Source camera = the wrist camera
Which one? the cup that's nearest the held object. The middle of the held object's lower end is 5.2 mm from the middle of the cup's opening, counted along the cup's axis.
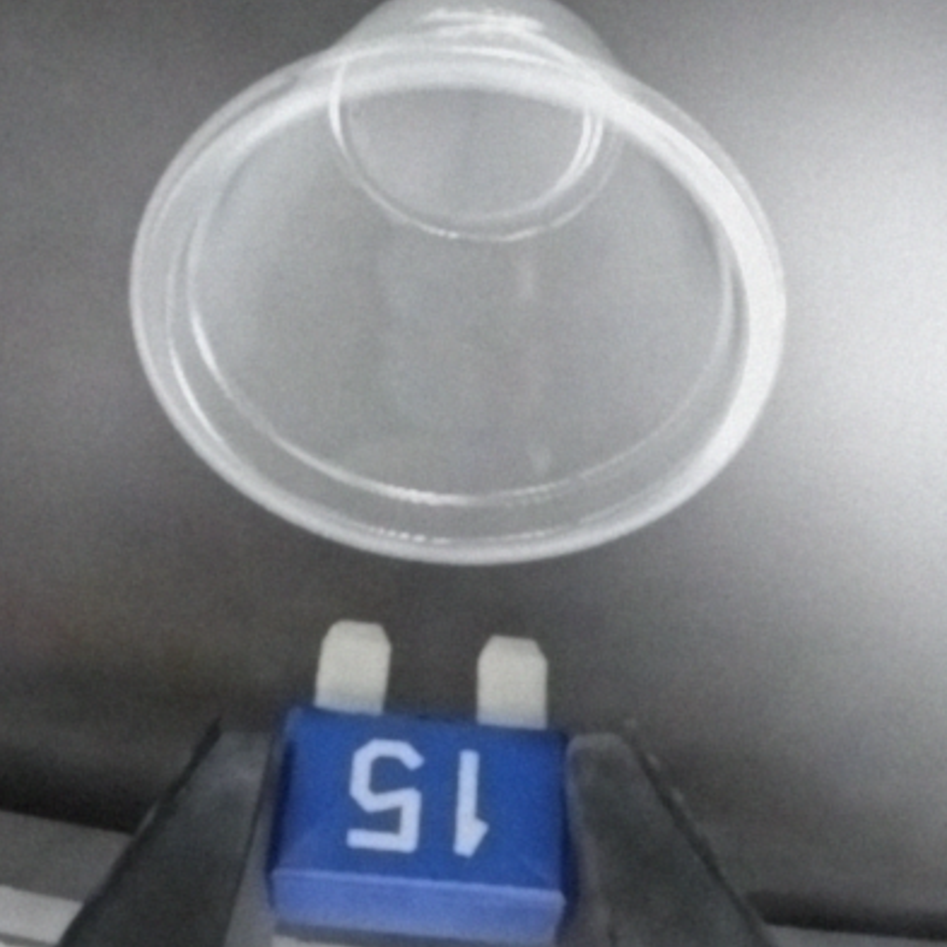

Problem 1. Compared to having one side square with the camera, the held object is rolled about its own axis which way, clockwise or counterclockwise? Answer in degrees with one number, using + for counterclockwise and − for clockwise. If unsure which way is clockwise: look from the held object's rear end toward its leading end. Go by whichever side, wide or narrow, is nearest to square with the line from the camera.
-2
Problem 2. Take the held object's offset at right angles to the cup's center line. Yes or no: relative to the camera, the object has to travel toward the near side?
Yes
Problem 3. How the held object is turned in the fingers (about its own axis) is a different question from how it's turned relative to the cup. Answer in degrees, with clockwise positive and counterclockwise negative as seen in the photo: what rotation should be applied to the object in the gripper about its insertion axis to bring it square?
-3°
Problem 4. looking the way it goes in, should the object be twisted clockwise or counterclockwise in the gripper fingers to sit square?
counterclockwise
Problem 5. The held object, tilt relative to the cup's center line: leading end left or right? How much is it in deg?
0 deg
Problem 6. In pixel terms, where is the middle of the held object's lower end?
(436, 631)
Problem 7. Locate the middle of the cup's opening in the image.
(454, 351)
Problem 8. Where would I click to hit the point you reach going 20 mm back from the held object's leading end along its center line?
(418, 864)
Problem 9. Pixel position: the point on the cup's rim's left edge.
(173, 333)
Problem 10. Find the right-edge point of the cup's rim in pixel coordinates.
(734, 382)
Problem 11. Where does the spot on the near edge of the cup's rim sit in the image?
(475, 91)
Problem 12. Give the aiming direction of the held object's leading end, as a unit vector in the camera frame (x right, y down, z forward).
[0.08, -0.81, 0.58]
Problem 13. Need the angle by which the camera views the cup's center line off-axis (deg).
38 deg
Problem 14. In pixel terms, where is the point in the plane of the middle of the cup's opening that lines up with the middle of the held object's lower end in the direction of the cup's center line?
(441, 580)
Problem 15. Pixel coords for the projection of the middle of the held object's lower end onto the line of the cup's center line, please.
(449, 402)
